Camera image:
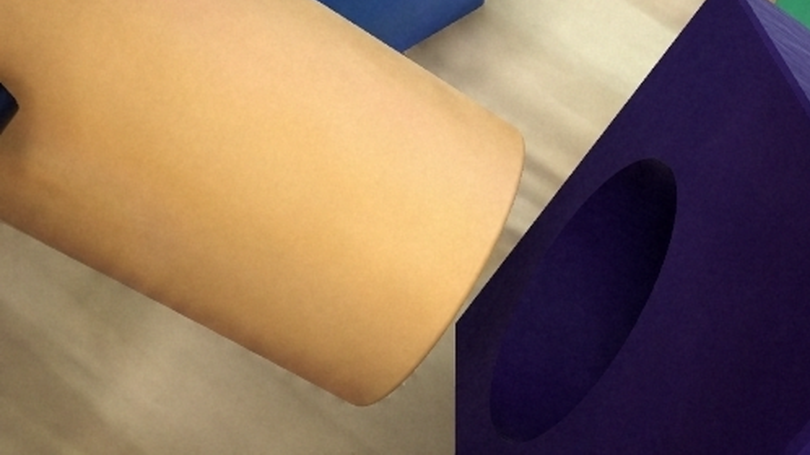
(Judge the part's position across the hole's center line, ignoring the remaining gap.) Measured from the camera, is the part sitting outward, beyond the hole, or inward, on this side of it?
Inward
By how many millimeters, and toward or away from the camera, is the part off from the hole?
1.2 mm toward the camera.
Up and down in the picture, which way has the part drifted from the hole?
Down
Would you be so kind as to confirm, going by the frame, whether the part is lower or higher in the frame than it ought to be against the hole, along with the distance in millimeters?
Lower, 5.3 mm
